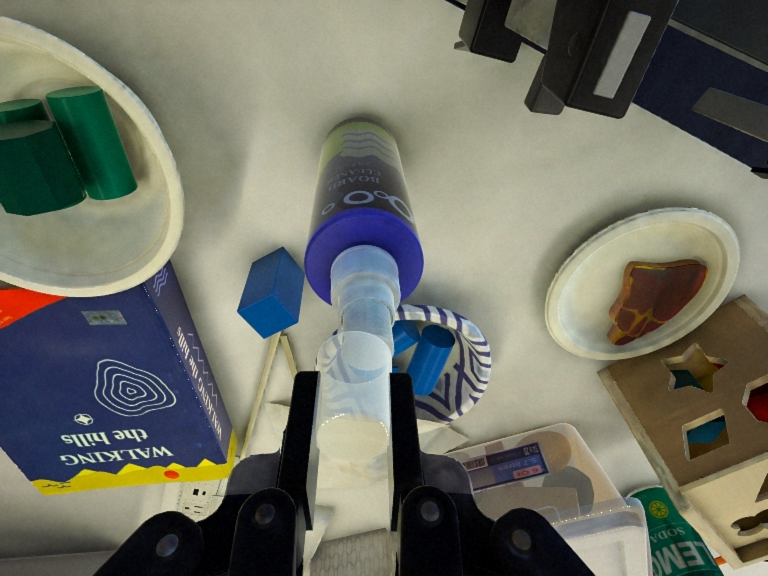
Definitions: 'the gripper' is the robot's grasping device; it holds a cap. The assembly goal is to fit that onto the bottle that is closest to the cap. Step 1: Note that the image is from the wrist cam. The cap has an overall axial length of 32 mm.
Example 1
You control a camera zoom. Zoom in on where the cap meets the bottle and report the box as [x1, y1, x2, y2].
[240, 310, 420, 490]
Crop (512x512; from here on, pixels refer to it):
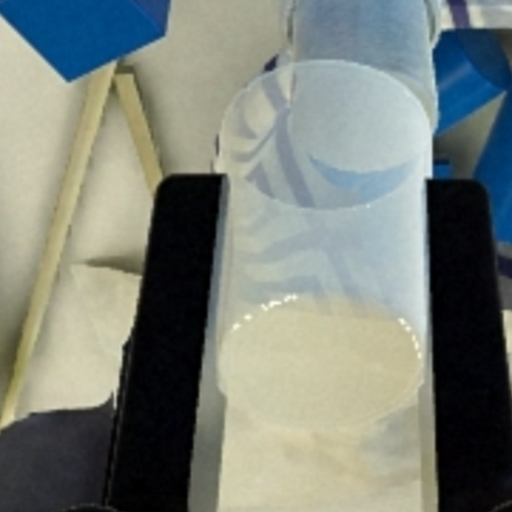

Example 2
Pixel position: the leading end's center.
(326, 139)

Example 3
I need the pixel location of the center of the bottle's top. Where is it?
(365, 123)

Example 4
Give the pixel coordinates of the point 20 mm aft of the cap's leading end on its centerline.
(322, 273)

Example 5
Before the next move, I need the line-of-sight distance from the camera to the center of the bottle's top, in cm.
15.2 cm

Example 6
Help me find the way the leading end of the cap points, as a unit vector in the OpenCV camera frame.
[-0.04, -0.57, 0.82]

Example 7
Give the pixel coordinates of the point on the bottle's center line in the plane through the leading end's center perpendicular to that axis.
(365, 129)

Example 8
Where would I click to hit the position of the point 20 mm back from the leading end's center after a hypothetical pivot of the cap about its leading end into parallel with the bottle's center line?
(326, 277)

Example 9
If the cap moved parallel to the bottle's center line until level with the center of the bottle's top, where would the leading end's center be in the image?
(326, 132)

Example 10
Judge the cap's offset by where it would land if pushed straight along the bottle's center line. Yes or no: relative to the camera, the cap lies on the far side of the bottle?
Yes

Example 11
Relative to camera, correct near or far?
Near

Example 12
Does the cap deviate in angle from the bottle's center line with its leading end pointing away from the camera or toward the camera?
Away

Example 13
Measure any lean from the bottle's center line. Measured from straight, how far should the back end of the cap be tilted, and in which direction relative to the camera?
1.6°, away from the camera

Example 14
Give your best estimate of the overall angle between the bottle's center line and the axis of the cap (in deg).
2.0°
